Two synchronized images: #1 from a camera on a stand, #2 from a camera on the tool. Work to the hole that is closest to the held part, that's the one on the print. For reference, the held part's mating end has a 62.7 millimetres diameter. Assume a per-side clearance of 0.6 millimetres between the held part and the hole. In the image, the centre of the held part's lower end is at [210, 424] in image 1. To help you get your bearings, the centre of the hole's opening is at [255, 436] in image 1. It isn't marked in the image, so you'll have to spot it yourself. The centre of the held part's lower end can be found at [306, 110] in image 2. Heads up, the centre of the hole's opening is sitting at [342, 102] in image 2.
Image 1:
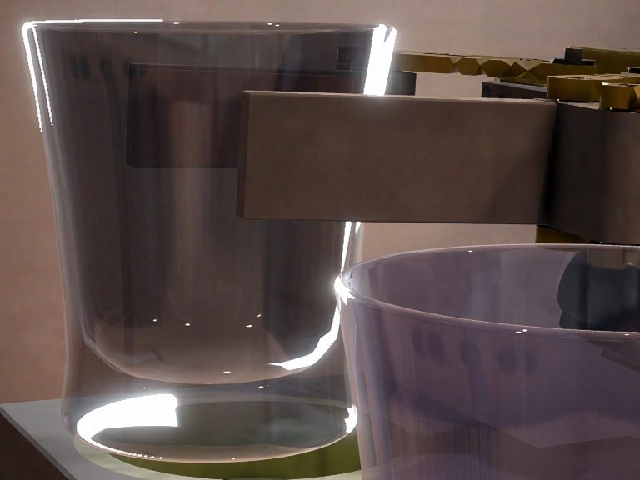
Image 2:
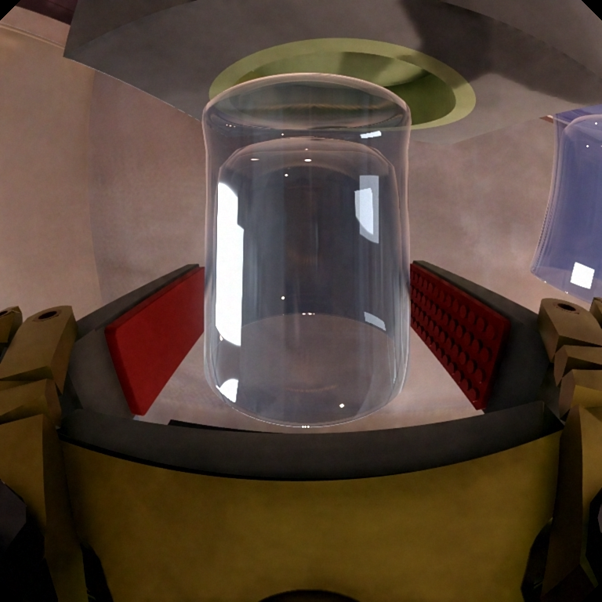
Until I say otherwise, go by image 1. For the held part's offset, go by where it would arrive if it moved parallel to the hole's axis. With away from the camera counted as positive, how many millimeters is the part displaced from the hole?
8 mm
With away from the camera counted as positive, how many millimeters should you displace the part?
-8 mm
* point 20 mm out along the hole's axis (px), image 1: [256, 342]
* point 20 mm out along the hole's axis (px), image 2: [342, 166]
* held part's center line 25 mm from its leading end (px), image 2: [307, 186]
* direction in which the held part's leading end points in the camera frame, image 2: [0.00, -0.93, -0.36]
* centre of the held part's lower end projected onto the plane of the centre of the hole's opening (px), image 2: [306, 108]
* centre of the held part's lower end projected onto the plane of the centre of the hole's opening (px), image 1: [210, 427]
